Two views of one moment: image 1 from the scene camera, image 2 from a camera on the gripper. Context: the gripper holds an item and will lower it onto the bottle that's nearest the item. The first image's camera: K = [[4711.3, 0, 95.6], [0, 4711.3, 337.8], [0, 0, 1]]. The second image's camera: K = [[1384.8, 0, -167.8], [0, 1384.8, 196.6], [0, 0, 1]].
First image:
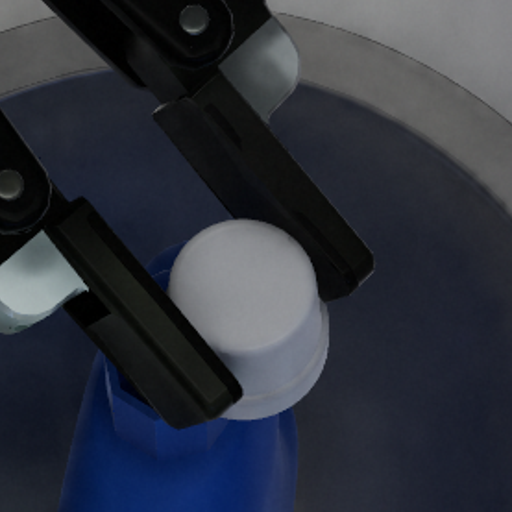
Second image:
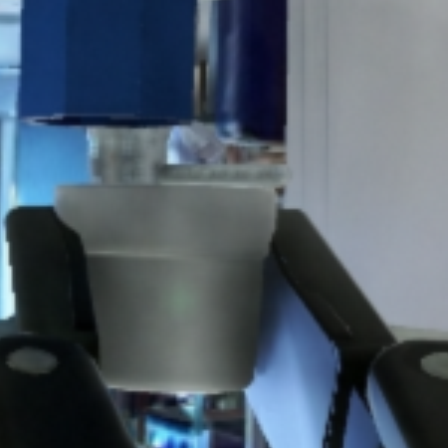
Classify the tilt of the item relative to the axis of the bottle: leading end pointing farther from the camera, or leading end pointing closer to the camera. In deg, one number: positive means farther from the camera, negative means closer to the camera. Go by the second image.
0

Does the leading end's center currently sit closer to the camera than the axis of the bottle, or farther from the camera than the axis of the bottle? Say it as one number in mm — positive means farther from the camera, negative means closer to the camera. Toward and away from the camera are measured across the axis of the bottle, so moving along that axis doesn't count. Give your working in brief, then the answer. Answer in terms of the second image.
The second image: leading end at (163, 187), bottle at (106, 122)
The first image: leading end at (243, 341), bottle at (168, 358)
Let g be the gap along the axis, d the offset away from the second image's camera, and s the offset to the right in the second image
s ≈ 6.6 mm
In the second image it looks 7.5 mm out along the axis: 1.0 g + 0.08 d = 7.5
In the first image it looks 11.2 mm across the axis (right is positive): 0.78 d + 0.63 s = 11.2
Solving: g = 6.8 mm, d = 9.0 mm
Answer: 9.0
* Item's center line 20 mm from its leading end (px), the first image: (242, 292)
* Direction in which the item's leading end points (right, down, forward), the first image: [0.03, 0.36, 0.93]
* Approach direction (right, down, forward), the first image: [0.04, 0.37, 0.93]
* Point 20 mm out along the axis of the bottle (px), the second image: (103, 301)
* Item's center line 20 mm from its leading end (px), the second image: (159, 357)
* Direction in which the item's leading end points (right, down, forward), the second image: [0.03, -1.00, 0.01]
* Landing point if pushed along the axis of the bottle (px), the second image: (164, 129)
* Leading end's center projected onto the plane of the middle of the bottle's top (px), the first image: (243, 357)
